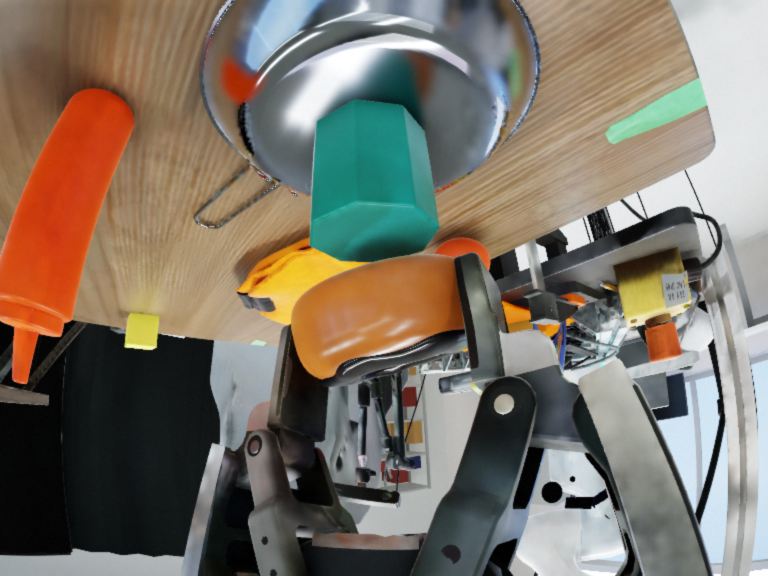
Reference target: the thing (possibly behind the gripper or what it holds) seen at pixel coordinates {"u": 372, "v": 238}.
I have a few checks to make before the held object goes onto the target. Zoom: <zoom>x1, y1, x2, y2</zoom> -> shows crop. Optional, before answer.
<zoom>220, 140, 510, 430</zoom>
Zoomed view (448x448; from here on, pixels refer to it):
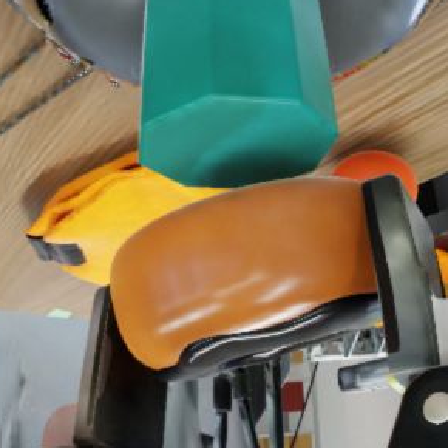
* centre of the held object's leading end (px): [242, 224]
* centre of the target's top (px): [235, 151]
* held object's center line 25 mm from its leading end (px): [272, 339]
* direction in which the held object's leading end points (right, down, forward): [-0.24, -0.94, 0.25]
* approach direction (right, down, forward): [-0.06, -0.94, 0.33]
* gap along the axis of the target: 10 mm
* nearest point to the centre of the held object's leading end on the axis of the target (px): [237, 197]
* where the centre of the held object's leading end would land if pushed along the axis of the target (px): [240, 182]
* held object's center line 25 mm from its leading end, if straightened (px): [249, 342]
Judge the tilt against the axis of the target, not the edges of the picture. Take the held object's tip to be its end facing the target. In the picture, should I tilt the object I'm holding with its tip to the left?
No
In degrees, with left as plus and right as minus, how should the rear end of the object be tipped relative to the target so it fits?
+10.8°
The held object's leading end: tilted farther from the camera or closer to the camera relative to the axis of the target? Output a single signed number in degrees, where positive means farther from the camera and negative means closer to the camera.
-4.5
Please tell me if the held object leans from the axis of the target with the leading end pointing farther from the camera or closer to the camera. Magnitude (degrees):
closer, 4.5°
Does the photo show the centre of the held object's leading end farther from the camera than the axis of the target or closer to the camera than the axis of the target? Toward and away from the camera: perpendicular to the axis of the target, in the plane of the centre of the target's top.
farther
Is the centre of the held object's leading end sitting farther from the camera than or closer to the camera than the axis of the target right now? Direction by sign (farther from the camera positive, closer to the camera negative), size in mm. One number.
15
